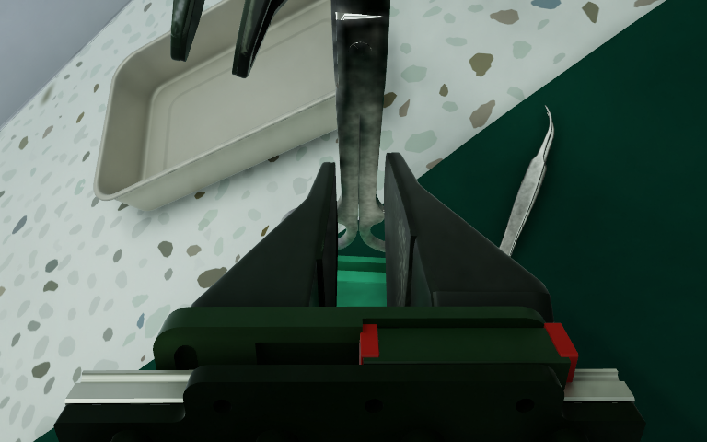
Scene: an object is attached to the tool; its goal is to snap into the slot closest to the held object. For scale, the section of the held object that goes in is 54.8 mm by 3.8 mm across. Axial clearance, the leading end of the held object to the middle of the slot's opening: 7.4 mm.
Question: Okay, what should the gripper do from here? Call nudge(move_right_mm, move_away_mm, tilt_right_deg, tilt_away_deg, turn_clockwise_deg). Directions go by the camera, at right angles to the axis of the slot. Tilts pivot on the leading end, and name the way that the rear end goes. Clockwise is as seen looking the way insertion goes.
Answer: nudge(2.4, -1.4, 2, 11, 1)

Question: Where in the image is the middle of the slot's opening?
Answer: [363, 266]

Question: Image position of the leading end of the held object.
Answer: [358, 250]

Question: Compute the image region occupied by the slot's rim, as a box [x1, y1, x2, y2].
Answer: [288, 258, 436, 275]

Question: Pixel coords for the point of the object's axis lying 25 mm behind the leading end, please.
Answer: [358, 212]

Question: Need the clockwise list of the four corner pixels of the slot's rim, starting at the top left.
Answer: [290, 258], [435, 265], [436, 275], [288, 267]

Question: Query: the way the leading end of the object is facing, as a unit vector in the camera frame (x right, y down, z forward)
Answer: [0.01, 0.55, 0.84]

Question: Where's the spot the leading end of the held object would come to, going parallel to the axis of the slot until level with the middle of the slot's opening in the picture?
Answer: [357, 263]
